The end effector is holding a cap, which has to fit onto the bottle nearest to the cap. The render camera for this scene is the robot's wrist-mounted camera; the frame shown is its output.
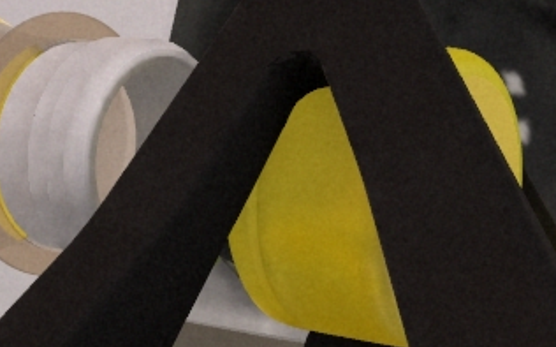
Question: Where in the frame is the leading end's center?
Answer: (314, 179)
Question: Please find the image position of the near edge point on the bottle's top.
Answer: (82, 146)
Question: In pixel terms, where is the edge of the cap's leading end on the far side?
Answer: (387, 188)
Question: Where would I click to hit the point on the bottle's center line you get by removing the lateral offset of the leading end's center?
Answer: (301, 174)
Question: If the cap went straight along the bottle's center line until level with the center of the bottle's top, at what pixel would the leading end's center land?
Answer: (175, 161)
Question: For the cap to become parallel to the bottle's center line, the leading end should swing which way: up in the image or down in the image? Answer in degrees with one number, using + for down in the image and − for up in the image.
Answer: 1
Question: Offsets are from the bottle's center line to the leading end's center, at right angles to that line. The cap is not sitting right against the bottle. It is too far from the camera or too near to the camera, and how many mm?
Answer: Too far from the camera, by 2.5 mm.
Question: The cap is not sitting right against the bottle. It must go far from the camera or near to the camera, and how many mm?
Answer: Near to the camera, by 2.5 mm.
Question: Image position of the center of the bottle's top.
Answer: (162, 156)
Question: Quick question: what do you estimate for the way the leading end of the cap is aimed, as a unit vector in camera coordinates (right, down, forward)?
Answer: [-0.80, -0.11, 0.59]
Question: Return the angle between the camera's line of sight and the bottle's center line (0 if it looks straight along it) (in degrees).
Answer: 49 degrees
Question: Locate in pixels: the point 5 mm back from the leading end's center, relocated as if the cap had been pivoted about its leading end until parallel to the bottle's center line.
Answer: (354, 184)
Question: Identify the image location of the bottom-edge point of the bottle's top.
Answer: (147, 268)
